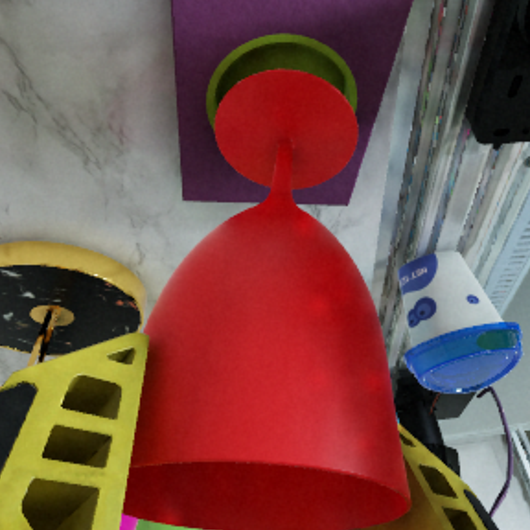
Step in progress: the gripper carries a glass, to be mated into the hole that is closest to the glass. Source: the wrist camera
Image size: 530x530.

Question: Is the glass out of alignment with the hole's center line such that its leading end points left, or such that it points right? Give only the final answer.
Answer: Right
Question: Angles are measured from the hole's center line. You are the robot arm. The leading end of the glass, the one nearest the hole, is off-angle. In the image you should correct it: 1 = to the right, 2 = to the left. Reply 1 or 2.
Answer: 2
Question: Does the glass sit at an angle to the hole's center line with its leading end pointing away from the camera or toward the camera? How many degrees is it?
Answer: 1° away
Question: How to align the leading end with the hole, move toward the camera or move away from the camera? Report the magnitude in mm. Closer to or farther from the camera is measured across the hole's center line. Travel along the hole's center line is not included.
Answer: 0.9 mm away
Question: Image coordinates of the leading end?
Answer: (286, 135)
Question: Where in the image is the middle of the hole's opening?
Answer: (283, 107)
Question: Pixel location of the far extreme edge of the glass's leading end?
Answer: (293, 187)
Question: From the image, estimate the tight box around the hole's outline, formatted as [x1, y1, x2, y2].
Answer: [214, 42, 349, 160]
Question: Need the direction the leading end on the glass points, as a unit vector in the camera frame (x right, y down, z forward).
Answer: [0.03, -0.71, 0.70]
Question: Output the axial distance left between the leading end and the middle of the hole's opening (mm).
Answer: 27.3
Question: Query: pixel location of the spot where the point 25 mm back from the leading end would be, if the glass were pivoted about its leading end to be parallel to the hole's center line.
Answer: (290, 165)
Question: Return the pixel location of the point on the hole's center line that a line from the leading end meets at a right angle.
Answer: (287, 136)
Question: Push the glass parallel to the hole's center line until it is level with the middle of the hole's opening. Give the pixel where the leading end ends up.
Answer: (282, 106)
